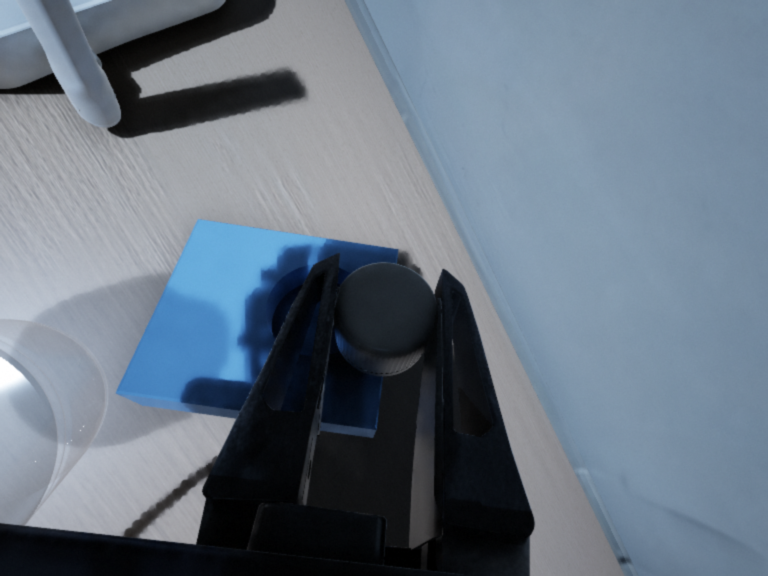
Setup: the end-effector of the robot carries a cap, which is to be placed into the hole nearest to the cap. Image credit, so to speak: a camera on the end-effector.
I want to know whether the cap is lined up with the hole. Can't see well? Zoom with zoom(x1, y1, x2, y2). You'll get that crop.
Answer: zoom(230, 140, 590, 500)
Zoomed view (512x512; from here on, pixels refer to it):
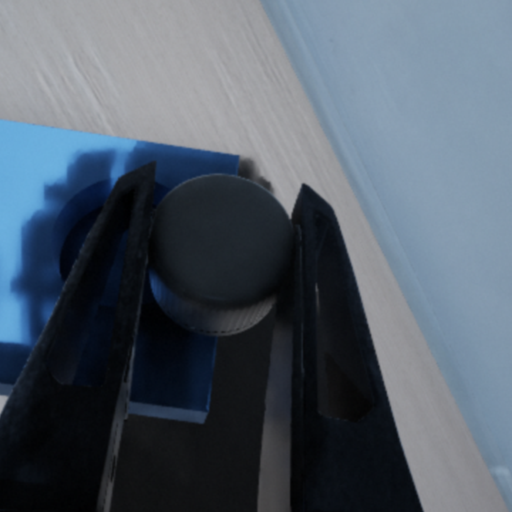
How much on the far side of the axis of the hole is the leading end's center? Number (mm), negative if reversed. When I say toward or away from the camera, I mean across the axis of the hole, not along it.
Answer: -9.1
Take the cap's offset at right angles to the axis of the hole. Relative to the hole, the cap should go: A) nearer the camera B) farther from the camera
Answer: B
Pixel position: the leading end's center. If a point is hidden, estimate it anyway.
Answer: (215, 271)
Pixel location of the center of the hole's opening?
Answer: (125, 237)
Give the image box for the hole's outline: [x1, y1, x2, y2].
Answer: [50, 177, 197, 307]
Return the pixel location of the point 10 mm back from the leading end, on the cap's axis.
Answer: (219, 253)
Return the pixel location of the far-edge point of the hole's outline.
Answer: (129, 176)
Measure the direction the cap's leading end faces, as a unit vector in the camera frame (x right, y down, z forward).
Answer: [-0.08, 0.48, 0.88]
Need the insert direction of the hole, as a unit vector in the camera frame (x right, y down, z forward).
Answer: [-0.09, 0.49, 0.87]
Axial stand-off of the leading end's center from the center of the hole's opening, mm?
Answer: 2.2 mm
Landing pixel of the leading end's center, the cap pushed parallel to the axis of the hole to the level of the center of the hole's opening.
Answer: (214, 275)
